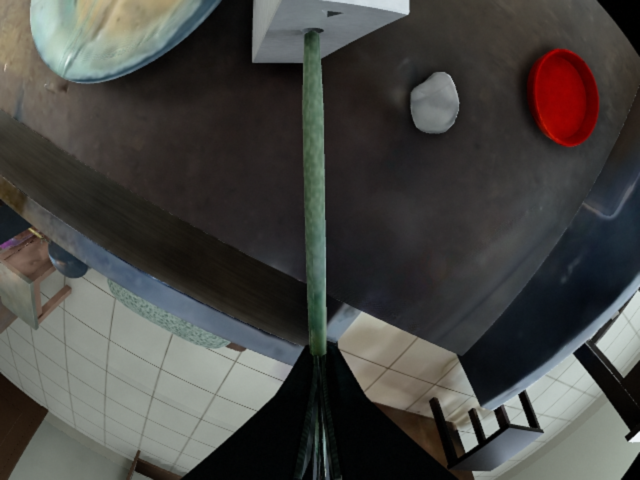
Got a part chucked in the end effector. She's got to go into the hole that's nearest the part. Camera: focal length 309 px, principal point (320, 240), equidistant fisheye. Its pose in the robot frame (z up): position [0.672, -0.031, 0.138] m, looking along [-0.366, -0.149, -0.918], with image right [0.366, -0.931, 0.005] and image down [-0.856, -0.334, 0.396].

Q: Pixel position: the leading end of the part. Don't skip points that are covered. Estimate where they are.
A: (311, 31)

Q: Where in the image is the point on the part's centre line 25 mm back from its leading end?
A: (313, 122)

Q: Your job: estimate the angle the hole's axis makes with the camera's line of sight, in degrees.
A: 74

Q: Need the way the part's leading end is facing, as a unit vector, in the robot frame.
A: [0.91, 0.38, -0.16]

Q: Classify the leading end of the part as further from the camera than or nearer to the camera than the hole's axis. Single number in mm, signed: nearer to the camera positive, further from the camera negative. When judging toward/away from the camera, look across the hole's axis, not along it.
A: 0

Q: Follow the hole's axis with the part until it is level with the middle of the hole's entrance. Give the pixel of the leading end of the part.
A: (311, 30)

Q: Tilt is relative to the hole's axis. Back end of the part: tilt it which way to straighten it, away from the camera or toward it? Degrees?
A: Away from the camera, 9°

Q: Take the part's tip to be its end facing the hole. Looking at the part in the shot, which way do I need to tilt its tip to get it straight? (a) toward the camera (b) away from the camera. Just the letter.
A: a

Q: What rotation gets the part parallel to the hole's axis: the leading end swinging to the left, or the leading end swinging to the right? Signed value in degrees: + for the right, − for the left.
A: 1

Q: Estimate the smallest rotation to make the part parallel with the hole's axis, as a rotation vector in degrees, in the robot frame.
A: [3, -8, -1]

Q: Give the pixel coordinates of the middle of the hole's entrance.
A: (312, 30)

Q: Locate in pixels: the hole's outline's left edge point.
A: (301, 30)

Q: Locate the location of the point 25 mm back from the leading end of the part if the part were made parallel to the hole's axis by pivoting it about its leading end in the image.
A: (311, 123)

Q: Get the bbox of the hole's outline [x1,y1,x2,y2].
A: [301, 27, 324, 33]

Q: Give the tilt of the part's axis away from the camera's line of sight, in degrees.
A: 66
